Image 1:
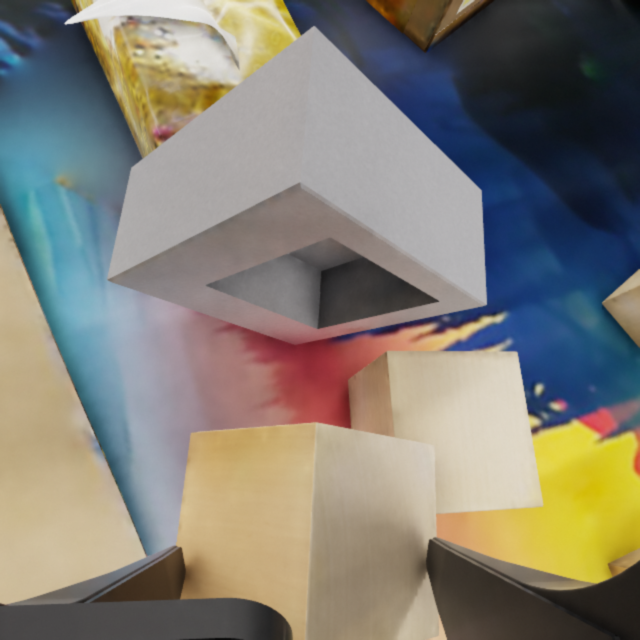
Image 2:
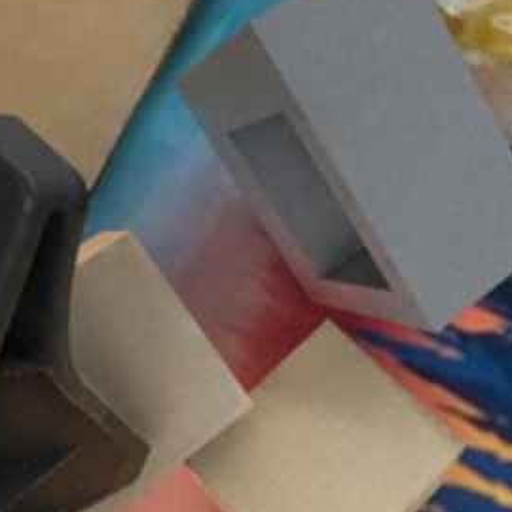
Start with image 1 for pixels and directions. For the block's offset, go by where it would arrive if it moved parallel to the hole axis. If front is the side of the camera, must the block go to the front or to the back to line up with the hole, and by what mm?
To the front, 6.2 mm.

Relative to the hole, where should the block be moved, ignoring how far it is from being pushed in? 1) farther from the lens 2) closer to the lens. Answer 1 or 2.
2

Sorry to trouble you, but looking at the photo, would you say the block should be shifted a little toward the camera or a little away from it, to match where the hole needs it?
toward
